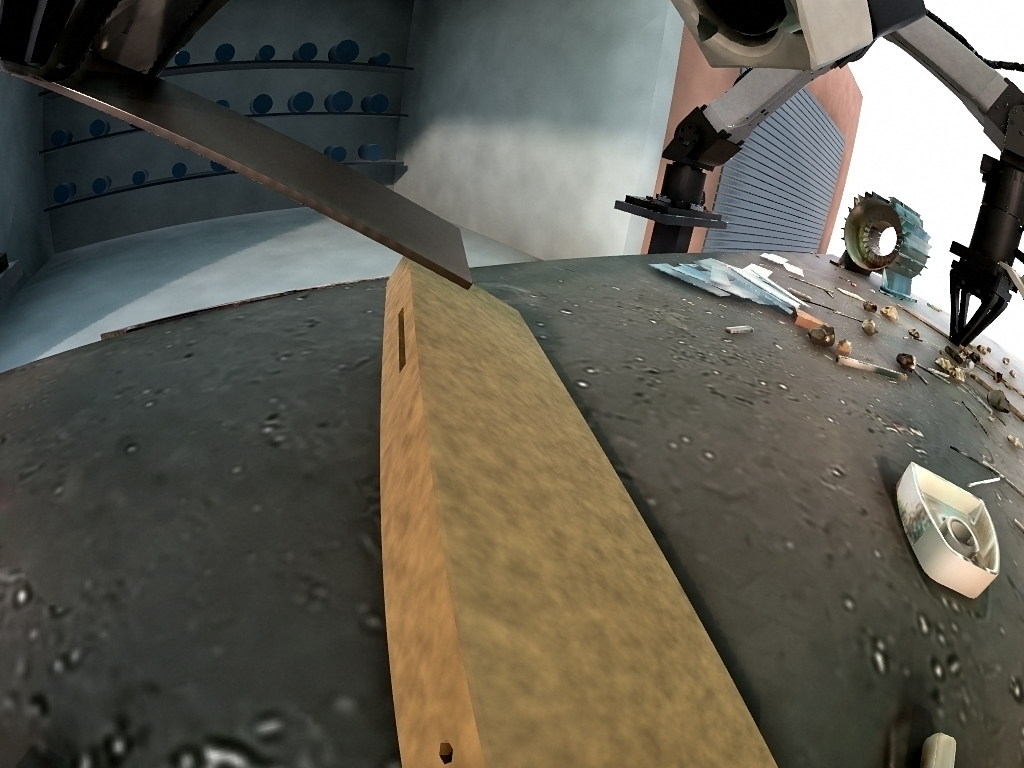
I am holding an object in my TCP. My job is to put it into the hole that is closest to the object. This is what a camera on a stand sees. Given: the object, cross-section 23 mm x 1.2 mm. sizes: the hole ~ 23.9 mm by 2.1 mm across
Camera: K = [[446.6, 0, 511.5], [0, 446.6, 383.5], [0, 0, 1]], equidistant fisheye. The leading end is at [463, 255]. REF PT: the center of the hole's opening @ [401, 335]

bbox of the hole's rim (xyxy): [398, 306, 405, 373]
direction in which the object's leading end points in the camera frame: [0.79, 0.38, 0.48]
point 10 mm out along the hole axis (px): [352, 310]
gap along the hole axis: 0.8 mm
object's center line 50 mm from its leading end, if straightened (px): [178, 100]
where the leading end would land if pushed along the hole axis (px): [468, 257]

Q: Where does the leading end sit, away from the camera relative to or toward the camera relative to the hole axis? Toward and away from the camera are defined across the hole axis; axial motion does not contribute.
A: toward

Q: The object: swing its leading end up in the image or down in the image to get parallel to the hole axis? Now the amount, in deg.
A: down, 2 degrees

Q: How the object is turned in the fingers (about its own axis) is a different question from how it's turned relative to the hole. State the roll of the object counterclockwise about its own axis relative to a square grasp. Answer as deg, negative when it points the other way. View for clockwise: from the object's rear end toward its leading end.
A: -5

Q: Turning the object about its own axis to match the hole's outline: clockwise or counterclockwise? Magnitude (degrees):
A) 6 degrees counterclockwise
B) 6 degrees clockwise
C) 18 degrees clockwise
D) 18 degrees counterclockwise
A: A
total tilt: 2 degrees
